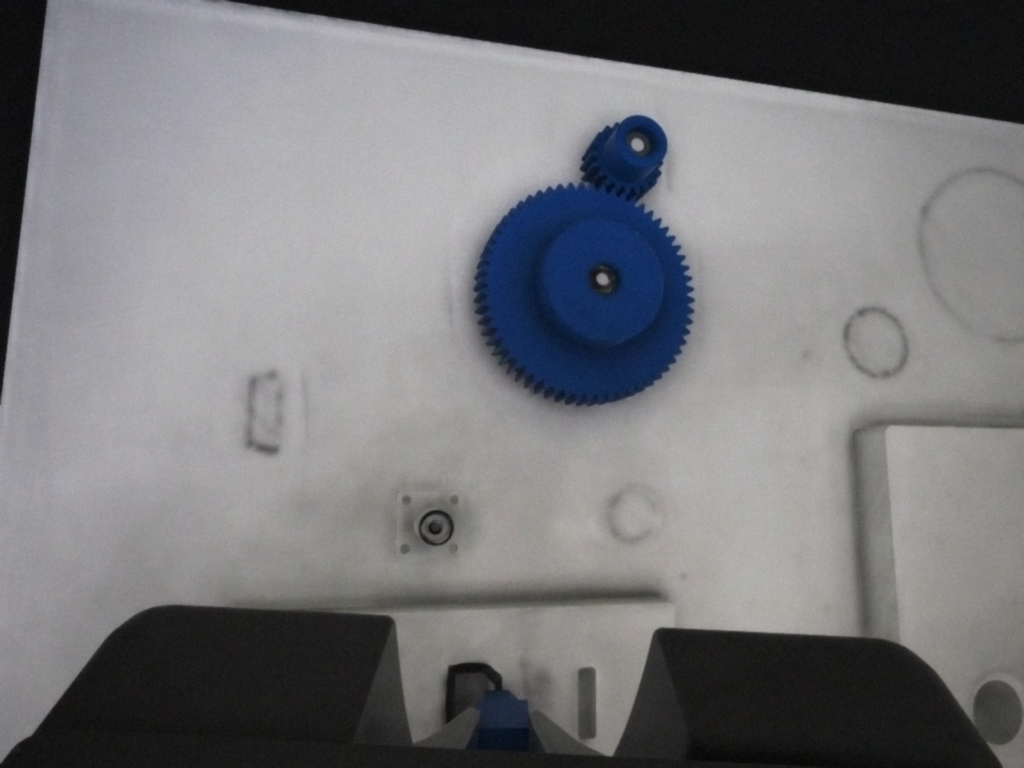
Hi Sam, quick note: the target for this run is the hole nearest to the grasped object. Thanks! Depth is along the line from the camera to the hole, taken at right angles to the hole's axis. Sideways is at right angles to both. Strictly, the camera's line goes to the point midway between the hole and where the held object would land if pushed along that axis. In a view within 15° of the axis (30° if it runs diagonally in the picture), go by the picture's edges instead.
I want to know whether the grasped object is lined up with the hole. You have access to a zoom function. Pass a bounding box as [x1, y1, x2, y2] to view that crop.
[430, 608, 590, 768]
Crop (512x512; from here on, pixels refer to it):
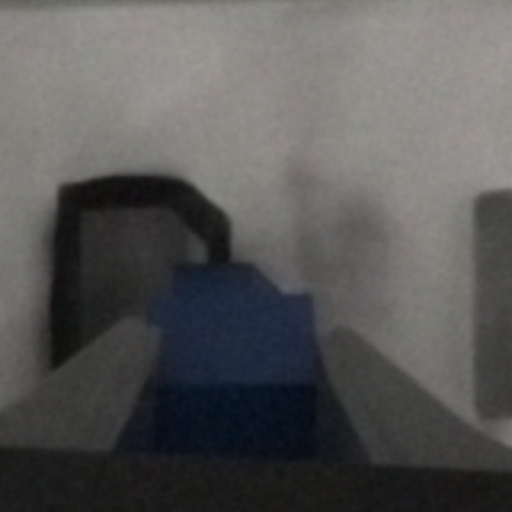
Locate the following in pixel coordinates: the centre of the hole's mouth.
[144, 334]
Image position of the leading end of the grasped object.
[234, 381]
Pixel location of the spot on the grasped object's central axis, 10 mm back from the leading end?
[233, 443]
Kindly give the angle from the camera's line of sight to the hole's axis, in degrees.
20.4 deg
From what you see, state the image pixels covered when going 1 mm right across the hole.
13.7
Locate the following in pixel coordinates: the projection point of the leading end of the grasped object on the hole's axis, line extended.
[149, 345]
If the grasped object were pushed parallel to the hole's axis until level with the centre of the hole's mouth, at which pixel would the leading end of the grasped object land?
[227, 370]
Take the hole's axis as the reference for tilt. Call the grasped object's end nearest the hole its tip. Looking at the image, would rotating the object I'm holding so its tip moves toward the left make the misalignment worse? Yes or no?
No
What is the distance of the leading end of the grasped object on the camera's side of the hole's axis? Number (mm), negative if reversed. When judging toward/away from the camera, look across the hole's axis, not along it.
-5.9
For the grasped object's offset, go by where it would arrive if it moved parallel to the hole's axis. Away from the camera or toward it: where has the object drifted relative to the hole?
Away from it
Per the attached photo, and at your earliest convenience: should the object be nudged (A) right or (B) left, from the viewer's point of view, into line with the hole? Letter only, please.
B
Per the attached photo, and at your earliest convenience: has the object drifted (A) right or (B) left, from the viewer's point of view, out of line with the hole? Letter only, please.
A
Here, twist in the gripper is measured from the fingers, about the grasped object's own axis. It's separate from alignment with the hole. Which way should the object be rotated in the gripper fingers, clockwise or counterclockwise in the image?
Clockwise
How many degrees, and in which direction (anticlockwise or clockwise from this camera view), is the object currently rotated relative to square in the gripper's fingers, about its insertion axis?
3.4°, anticlockwise
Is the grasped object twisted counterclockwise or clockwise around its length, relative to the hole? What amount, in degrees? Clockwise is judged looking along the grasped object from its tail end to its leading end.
Counterclockwise, 1.4 deg
